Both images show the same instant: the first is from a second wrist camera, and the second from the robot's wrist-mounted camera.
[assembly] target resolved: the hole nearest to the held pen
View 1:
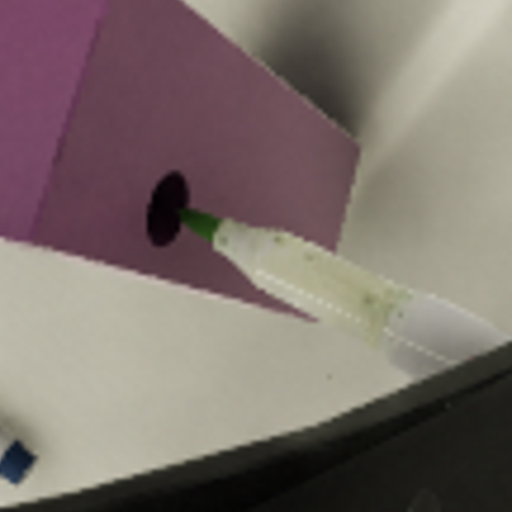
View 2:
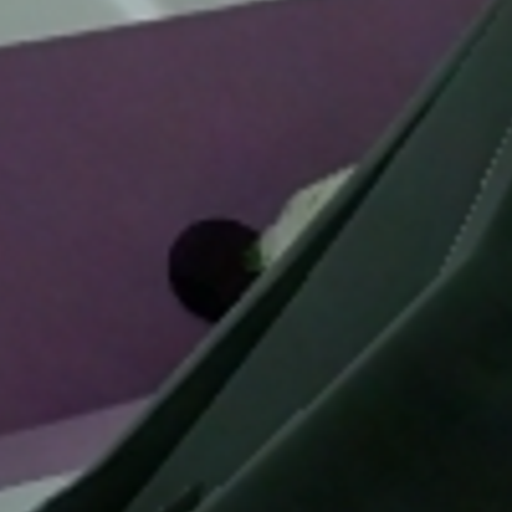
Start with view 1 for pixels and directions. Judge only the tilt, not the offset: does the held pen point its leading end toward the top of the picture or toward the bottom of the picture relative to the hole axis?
Up

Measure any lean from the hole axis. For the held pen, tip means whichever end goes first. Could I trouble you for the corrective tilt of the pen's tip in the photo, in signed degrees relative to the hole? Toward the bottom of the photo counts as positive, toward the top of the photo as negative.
+13°

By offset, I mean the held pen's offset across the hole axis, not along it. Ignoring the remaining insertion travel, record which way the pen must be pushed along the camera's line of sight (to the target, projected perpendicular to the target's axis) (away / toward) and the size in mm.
Toward, 2.4 mm

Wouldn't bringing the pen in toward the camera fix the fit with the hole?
Yes

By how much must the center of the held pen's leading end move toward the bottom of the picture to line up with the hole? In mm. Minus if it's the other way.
-0.1
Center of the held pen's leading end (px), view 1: (180, 212)
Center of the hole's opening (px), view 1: (168, 209)
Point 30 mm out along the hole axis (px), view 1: (371, 251)
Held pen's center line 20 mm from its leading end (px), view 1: (300, 273)
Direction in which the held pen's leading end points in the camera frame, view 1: [-0.87, -0.36, 0.35]
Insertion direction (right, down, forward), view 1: [-0.94, -0.13, 0.32]
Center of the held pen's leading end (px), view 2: (250, 261)
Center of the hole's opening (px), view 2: (224, 271)
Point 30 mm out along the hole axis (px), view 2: (339, 128)
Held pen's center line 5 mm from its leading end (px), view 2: (272, 253)
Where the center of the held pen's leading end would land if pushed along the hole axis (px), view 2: (248, 263)
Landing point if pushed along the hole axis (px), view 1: (176, 211)
